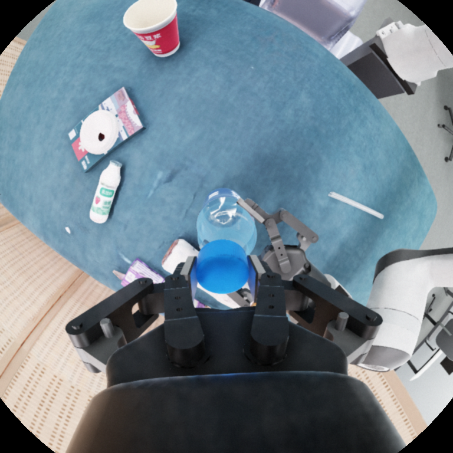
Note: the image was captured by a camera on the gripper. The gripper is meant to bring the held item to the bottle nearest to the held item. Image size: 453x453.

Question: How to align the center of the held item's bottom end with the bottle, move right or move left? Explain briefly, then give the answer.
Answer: Leading end at (222, 260), bottle at (230, 256)
Gap along the axis ≈ 5.6 mm
Pushed straight on, it lands at (221, 257)
Its miss has a component of 8.5 px left
Scale that way ≈ 1.18 px/mm
Offset = 8.5 / 1.18 = 7.2 mm
Answer: right
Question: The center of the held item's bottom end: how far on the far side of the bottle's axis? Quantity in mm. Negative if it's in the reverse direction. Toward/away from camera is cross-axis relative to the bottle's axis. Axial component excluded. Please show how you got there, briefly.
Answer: Leading end at (222, 260), bottle at (230, 256)
Gap along the axis ≈ 5.6 mm
Pushed straight on, it lands at (221, 257)
Its miss has a component of 0.8 px toward the camera
Scale that way ≈ 1.04 px/mm
Offset = 0.8 / 1.04 = 0.8 mm
Answer: -0.8
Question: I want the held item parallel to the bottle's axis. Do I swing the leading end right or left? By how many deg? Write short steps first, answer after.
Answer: Leading end at (222, 260)
20 mm back along its center line: (222, 276)
If it were straight, that would be at (223, 273)
The difference has a component of 0.9 px left
At about 1.36 px/mm, that's 0.9 / 1.36 = 0.7 mm
Its tail end leans asin(0.7 / 20) = 2° that way, so its leading end points right
Answer: left, 2°
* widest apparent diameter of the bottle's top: 40 px
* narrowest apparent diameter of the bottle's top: 35 px
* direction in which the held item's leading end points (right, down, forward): [-0.04, -0.47, 0.88]
